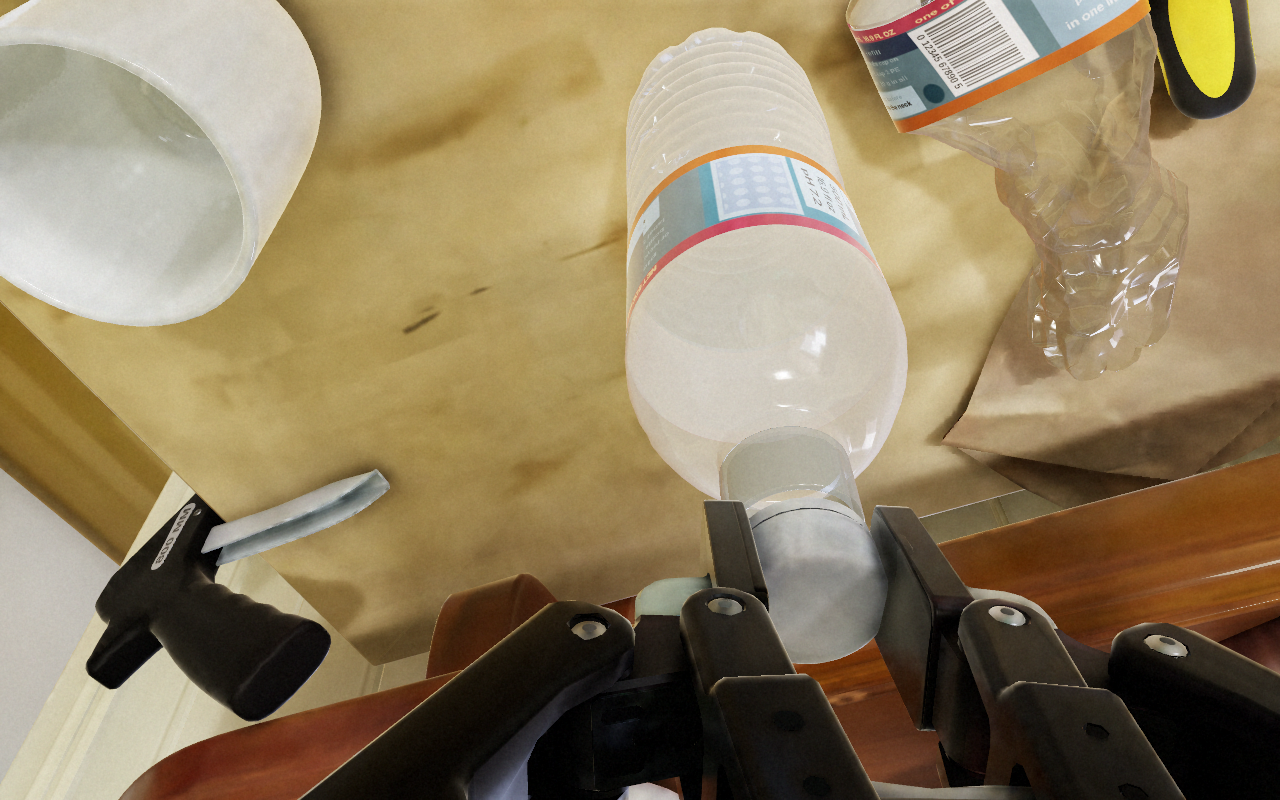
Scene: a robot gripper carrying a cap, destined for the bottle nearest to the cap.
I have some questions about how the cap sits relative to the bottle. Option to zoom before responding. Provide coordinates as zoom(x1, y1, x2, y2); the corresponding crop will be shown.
zoom(650, 430, 930, 710)
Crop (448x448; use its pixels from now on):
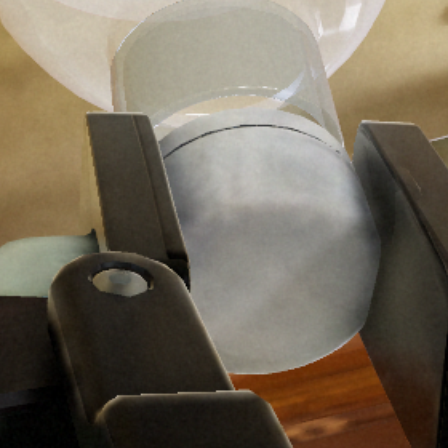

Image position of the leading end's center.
[240, 200]

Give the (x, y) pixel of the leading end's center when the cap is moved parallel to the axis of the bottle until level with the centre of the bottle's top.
[235, 171]

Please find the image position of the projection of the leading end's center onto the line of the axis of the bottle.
[237, 194]

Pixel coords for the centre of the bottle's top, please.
[232, 166]

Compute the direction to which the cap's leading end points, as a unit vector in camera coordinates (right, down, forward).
[-0.01, -0.48, 0.88]

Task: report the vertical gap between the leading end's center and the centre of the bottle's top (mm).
4.3 mm

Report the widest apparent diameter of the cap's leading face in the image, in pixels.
234 px

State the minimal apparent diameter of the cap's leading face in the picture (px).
179 px

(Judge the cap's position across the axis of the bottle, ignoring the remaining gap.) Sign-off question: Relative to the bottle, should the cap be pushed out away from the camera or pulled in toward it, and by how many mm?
In toward the camera, 1.0 mm

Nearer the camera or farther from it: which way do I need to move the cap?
Nearer the camera.

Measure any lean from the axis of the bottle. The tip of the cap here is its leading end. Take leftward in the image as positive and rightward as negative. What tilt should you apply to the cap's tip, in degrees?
-3°

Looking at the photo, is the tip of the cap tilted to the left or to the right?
To the left.

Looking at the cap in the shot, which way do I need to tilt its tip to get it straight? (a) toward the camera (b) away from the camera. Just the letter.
a

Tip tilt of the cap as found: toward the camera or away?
As found, the tip is tilted 11° away from the camera.
